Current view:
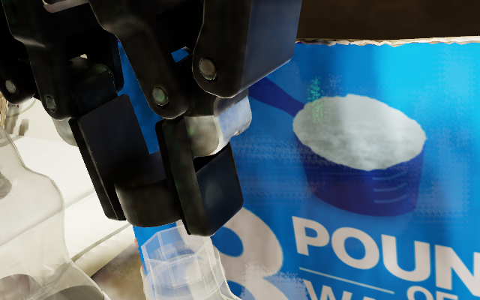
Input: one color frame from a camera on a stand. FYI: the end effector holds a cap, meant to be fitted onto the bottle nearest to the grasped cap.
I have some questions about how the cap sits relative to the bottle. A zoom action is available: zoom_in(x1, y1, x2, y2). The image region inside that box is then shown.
zoom_in(90, 110, 270, 290)
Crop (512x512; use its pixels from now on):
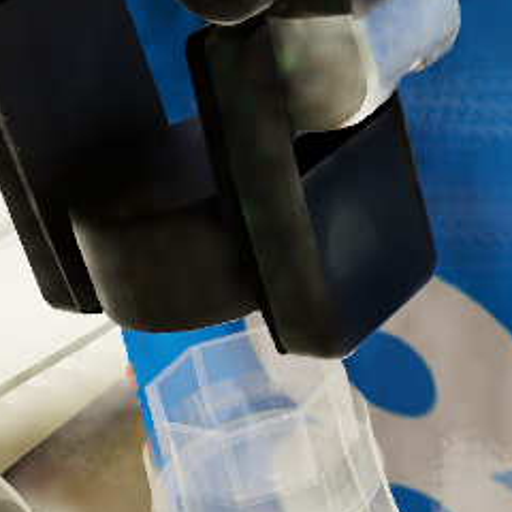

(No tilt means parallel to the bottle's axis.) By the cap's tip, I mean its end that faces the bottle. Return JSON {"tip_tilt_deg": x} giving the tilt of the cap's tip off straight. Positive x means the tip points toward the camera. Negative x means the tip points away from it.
{"tip_tilt_deg": 2.3}

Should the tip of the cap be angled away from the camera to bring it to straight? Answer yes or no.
yes

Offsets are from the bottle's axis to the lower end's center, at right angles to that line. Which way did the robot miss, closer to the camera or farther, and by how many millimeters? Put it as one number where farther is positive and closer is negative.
-3.6 mm

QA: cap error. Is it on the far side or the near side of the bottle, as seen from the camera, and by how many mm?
Near side, 3.6 mm

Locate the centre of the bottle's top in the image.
[243, 377]

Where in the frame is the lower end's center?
[230, 260]

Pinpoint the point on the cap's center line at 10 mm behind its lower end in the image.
[201, 183]

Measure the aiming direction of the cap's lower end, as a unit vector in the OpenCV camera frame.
[0.27, 0.89, 0.36]

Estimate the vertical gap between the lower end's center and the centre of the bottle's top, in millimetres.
17.4

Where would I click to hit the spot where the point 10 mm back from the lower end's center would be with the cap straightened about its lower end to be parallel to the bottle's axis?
[212, 181]

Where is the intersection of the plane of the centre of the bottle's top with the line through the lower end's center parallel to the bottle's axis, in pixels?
[259, 390]
